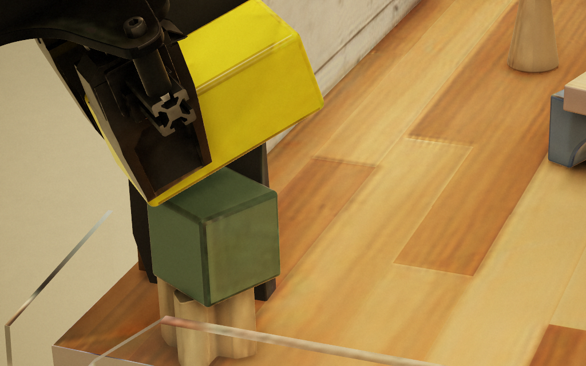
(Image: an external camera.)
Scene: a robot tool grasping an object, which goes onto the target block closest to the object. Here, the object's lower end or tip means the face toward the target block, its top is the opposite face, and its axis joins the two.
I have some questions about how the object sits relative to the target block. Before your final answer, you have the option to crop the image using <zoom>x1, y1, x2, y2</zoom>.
<zoom>50, 0, 390, 340</zoom>
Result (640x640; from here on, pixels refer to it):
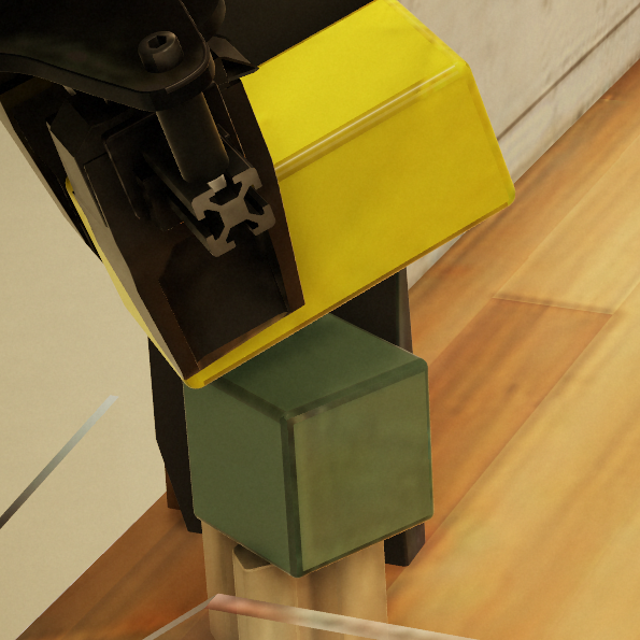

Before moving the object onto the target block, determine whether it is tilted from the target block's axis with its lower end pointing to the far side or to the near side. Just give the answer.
far side

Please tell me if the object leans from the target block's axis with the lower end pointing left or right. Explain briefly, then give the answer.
Lower end at (322, 257)
20 mm back along its center line: (281, 162)
If it were straight, that would be at (315, 140)
The difference has a component of 34.8 px left
At about 6.45 px/mm, that's 34.8 / 6.45 = 5.4 mm
Its top leans asin(5.4 / 20) = 16° that way, so its lower end points right
Final answer: right

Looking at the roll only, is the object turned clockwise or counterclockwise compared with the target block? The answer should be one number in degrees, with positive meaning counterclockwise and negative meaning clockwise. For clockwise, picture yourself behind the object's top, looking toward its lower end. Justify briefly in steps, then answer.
Across its lower end, its midline runs from (159, 352) to (481, 164)
Matched to the target block, that would run from (182, 372) to (455, 147)
So it's rolled about 14° clockwise
Final answer: -14

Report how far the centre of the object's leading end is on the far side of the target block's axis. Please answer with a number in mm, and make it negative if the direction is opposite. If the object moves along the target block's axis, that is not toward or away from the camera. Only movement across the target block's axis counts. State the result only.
0.8

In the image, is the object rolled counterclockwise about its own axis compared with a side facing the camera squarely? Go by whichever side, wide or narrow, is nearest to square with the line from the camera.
yes

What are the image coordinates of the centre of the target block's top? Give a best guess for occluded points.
(303, 358)

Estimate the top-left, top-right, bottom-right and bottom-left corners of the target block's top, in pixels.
(176, 358), (321, 304), (432, 359), (284, 418)

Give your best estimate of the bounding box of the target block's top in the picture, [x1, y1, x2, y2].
[176, 304, 432, 418]

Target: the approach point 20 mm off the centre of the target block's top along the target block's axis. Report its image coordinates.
(296, 245)

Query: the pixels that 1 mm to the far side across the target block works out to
2.7

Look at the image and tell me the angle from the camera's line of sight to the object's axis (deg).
53

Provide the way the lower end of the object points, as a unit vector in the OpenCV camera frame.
[0.28, 0.72, 0.64]

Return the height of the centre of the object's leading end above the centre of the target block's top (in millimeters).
17.3

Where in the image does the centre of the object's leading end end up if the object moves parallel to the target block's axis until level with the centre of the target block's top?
(328, 354)
